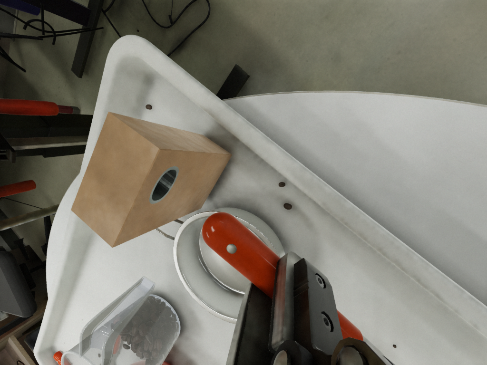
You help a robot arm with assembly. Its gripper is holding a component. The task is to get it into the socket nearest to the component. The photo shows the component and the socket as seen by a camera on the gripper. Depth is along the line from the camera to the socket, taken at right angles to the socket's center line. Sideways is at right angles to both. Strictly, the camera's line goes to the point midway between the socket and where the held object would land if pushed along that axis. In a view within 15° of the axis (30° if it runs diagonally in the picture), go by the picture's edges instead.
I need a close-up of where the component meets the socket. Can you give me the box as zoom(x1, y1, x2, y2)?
zoom(90, 100, 340, 350)
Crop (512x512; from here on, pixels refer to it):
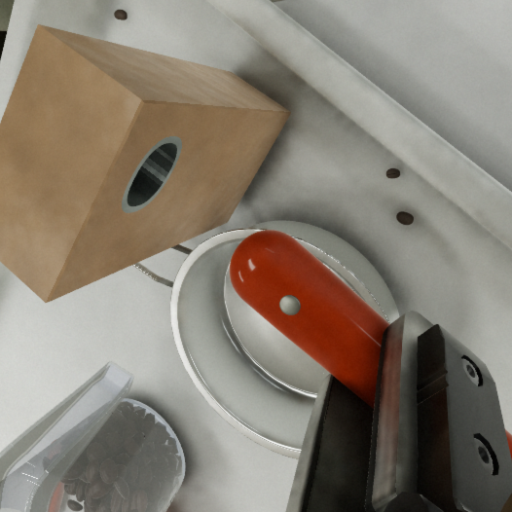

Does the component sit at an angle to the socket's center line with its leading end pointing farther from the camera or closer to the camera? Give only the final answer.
closer

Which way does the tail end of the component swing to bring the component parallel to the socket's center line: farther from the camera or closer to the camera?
closer

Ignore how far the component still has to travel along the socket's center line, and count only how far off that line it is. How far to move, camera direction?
4.2 mm away from the camera.

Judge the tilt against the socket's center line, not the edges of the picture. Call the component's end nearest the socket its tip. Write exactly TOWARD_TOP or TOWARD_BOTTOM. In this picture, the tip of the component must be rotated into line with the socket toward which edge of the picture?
TOWARD_BOTTOM

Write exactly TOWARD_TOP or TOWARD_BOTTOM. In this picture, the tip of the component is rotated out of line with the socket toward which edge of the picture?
TOWARD_TOP
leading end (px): (239, 243)
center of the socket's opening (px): (152, 175)
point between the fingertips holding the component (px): (398, 374)
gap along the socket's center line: 29.3 mm
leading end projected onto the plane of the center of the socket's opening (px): (145, 170)
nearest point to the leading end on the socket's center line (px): (243, 245)
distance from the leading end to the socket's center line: 4.2 mm
